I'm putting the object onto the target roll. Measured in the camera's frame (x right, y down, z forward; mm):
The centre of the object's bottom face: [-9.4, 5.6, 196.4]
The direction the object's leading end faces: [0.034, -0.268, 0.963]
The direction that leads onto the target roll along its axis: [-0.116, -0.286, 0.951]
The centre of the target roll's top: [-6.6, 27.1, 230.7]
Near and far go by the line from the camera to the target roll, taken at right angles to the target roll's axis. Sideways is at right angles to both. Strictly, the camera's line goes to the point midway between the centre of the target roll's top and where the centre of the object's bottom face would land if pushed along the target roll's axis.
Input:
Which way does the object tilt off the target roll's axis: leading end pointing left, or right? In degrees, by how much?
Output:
right, 8°
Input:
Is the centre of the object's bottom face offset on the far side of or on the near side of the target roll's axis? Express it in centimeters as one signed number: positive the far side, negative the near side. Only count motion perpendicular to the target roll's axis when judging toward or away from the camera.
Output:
-3.1
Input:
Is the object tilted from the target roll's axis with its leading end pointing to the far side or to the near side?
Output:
far side
